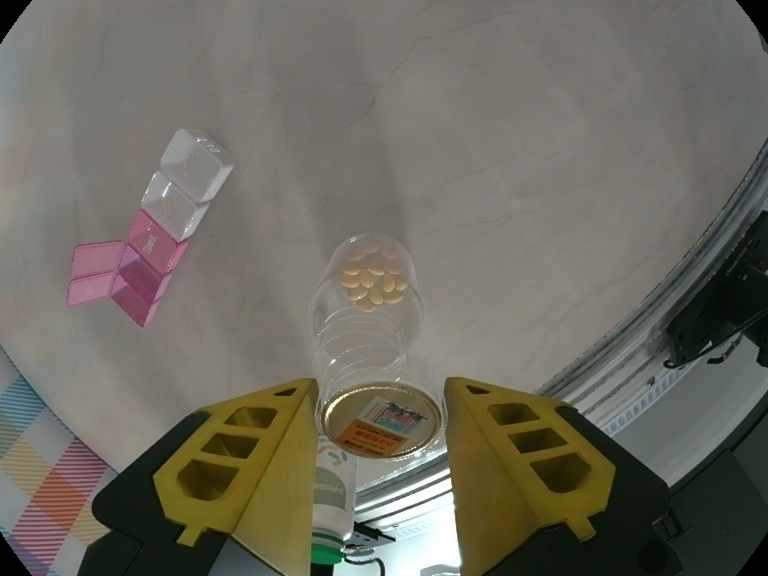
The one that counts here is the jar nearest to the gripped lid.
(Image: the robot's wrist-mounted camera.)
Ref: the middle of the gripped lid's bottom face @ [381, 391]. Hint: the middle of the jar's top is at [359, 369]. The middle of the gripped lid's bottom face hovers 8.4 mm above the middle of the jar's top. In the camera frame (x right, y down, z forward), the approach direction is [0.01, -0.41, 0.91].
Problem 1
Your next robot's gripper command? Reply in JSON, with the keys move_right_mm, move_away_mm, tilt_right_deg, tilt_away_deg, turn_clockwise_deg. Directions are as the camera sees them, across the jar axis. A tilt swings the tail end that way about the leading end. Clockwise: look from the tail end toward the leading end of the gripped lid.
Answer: {"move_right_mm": -7.7, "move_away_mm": -1.9, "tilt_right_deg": 0, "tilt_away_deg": 0, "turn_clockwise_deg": 0}
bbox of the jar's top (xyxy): [311, 328, 408, 403]
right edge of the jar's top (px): [408, 372]
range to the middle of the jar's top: 10.8 cm
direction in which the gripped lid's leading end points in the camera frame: [0.01, -0.41, 0.91]
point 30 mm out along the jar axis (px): [352, 438]
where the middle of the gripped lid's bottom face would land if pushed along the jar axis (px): [382, 375]
